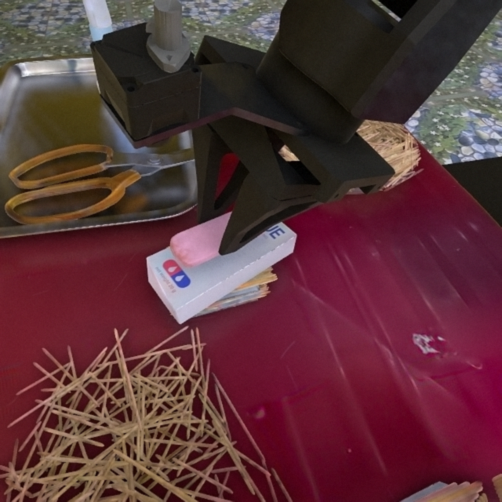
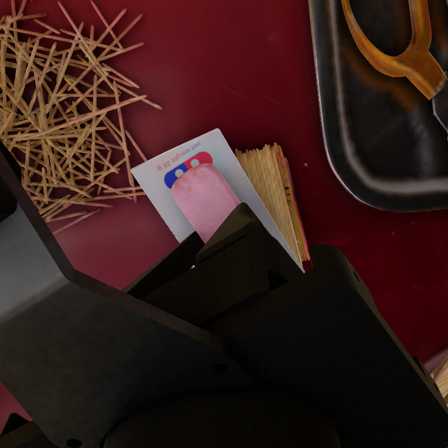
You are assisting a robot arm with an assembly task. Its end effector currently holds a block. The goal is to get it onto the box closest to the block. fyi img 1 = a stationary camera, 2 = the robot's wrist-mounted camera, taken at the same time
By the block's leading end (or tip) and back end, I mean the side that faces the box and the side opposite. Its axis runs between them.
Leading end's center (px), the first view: (217, 238)
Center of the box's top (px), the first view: (220, 248)
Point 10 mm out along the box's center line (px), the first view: (220, 238)
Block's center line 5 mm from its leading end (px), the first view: (218, 234)
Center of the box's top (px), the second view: (229, 231)
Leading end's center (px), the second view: (229, 229)
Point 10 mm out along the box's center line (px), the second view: (228, 234)
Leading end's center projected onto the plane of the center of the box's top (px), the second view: (230, 227)
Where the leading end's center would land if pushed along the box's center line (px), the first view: (217, 247)
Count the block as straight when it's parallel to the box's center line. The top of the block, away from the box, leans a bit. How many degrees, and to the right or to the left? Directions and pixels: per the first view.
14° to the right
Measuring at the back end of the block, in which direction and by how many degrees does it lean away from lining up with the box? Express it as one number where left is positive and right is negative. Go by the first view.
-14°
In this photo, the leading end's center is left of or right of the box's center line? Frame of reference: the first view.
Left
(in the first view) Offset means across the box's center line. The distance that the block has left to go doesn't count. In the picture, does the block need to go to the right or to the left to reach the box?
It needs to go to the right.
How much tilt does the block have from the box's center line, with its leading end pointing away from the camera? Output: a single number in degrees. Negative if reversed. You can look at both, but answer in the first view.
7
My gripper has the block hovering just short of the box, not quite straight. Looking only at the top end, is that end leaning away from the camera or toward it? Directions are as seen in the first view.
Toward the camera.
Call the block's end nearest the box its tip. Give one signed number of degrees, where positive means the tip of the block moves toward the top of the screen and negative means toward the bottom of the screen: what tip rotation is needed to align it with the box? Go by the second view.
-14
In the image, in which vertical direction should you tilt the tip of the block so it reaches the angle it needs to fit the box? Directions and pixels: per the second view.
Down
